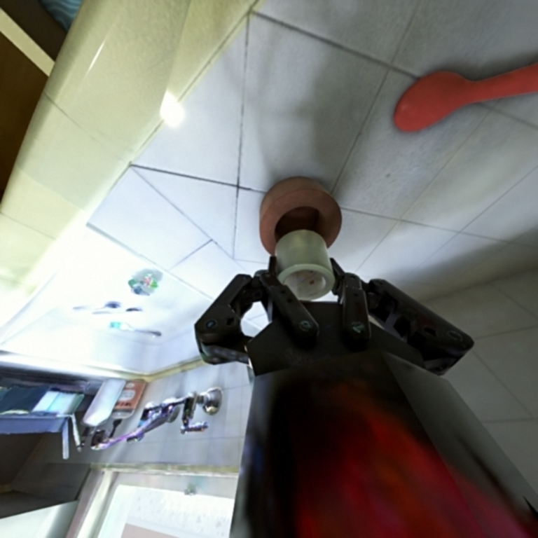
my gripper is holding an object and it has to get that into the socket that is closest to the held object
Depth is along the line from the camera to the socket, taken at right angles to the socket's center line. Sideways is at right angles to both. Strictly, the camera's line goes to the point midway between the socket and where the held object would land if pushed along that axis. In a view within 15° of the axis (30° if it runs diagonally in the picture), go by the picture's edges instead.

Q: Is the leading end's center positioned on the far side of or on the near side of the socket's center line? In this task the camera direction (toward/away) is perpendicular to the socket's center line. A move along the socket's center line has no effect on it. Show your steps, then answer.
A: Leading end at (299, 251), socket at (300, 232)
Gap along the axis ≈ 10.1 mm
Pushed straight in, it lands at (298, 246)
Its miss has a component of 12.2 px to the far side
Scale that way ≈ 0.71 px/mm
Offset = 12.2 / 0.71 = 17.2 mm
So: far side

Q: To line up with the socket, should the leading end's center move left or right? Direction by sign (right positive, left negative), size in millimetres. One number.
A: 6.8

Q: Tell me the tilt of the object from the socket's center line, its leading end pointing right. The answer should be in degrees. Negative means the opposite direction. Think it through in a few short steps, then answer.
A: Leading end at (299, 251)
30 mm back along its center line: (302, 270)
If it were straight, that would be at (305, 269)
The difference has a component of 3.5 px left
At about 1.02 px/mm, that's 3.5 / 1.02 = 3.4 mm
Its back end leans asin(3.4 / 30) = 7° that way, so its leading end points right
So: 7
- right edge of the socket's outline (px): (326, 222)
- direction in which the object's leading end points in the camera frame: [0.05, -0.73, 0.68]
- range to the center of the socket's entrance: 18.1 cm
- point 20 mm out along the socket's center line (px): (304, 242)
